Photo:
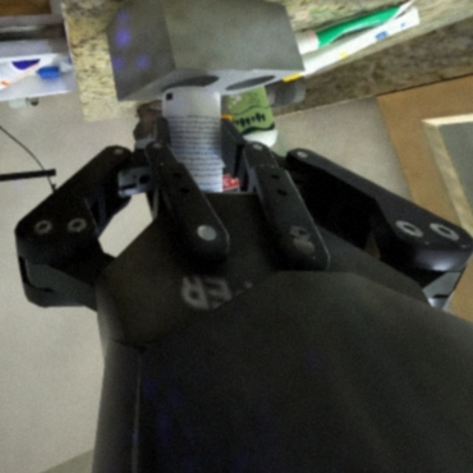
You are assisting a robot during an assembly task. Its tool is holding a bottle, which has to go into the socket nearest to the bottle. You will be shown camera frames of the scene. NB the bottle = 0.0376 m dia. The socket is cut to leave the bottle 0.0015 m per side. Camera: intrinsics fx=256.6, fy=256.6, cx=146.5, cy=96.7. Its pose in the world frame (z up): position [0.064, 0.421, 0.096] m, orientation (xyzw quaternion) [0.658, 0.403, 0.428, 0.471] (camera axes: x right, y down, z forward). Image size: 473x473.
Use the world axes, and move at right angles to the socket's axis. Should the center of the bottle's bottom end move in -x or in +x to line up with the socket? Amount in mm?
Hard to tell from this view: probably between 3.0 mm -x and 13.0 mm +x. I'd look again from closer, or from another side.
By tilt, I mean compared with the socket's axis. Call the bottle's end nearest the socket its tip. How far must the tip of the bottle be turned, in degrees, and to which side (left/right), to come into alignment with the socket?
12 degrees, left
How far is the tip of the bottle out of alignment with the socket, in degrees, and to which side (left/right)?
12 degrees, right
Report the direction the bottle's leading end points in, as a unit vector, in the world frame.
[0.04, 0.20, -0.98]
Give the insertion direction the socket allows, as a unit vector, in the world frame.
[0.00, 0.00, -1.00]
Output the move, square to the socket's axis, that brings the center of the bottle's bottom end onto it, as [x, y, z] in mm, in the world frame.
[2.8, -0.5, 0.0]
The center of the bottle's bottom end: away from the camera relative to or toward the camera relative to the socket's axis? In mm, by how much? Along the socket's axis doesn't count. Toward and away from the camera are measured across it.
Can't tell exactly from this view: probably between 16.0 mm toward and 2.0 mm away. A closer look or another angle would help.
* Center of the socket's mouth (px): (189, 85)
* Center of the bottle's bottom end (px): (190, 90)
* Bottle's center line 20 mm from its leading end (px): (191, 120)
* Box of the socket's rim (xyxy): [160, 75, 219, 93]
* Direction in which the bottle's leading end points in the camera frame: [0.02, -0.99, 0.17]
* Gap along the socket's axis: 4.6 mm
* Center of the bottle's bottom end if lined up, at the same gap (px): (190, 91)
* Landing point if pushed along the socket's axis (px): (189, 84)
